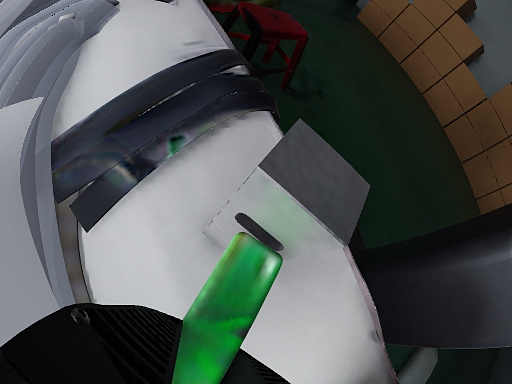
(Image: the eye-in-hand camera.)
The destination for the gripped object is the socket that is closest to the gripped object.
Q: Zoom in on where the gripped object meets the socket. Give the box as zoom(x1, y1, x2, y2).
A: zoom(120, 104, 400, 384)
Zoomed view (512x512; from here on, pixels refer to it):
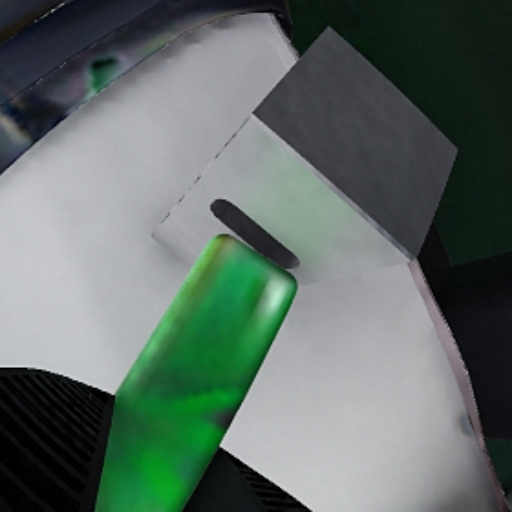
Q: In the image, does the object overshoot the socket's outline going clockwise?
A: No.
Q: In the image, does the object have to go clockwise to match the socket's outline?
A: Yes.
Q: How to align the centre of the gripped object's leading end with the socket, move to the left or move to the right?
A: Left
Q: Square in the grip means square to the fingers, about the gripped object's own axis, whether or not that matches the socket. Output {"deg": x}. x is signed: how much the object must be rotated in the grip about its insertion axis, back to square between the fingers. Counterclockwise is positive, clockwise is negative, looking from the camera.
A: {"deg": -7}
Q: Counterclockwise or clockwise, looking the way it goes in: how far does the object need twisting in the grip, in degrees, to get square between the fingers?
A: clockwise, 7 degrees
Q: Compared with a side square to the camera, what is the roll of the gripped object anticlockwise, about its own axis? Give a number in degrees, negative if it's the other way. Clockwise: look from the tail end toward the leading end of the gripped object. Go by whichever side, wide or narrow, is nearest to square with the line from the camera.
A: -9
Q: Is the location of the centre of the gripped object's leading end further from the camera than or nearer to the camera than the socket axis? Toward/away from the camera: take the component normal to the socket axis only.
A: Further
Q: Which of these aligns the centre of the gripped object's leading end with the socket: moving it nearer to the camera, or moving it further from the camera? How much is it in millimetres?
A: 4.1 mm nearer
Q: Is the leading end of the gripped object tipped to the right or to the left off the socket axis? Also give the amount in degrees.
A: 5 deg left
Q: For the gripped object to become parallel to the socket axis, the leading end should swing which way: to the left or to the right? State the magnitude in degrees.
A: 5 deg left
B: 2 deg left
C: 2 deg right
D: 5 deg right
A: D
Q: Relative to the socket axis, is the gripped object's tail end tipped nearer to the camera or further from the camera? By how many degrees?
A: 3 deg nearer
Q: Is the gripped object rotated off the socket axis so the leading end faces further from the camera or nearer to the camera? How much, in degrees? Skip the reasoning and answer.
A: 3 deg further
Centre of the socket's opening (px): (254, 235)
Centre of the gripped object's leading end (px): (257, 257)
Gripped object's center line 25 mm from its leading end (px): (203, 351)
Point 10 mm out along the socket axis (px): (229, 270)
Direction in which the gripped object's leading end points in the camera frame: [0.45, -0.69, 0.56]
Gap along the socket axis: 2.2 mm
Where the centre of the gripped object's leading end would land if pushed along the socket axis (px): (262, 249)
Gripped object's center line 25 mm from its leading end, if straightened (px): (194, 346)
